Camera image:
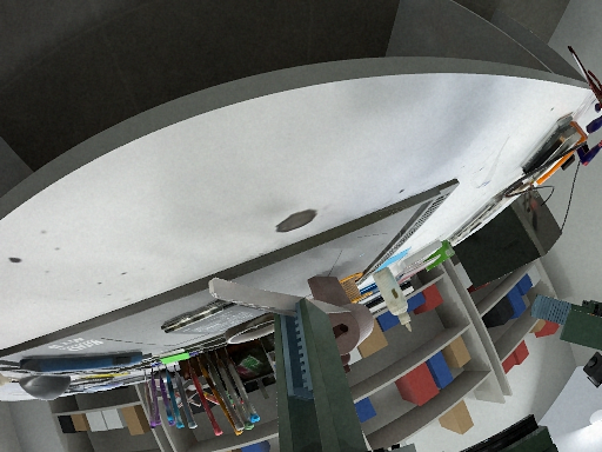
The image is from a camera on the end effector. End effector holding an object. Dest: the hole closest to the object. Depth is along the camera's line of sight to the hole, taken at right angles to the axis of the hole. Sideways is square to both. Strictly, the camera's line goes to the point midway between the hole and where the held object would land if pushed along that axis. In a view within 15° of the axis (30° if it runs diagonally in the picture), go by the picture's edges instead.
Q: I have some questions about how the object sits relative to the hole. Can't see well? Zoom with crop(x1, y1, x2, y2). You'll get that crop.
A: crop(290, 250, 410, 370)
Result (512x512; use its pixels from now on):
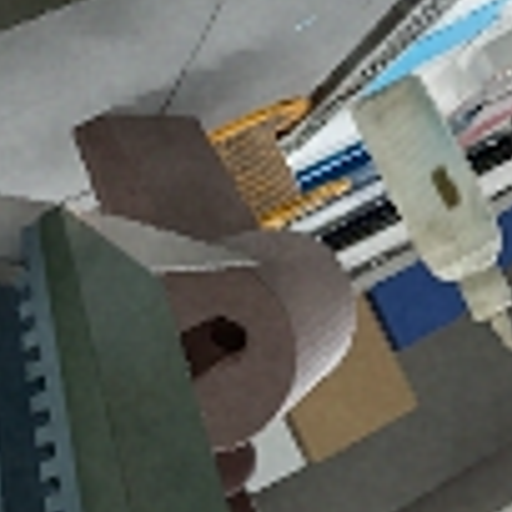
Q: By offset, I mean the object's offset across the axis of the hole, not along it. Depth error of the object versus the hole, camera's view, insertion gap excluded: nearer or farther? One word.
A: nearer
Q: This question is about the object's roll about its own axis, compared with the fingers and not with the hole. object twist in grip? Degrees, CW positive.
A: +5°
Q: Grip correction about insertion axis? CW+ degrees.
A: -5°
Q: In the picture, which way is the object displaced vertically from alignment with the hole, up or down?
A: Up
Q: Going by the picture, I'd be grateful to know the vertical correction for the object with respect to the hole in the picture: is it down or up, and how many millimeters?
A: Down, 11.4 mm
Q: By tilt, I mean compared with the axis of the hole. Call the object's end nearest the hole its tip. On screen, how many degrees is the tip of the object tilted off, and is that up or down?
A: 10°, down
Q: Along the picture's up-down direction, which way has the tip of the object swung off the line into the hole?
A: Downward
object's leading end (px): [211, 279]
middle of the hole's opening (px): [194, 354]
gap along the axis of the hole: 4.3 mm
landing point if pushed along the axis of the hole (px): [219, 276]
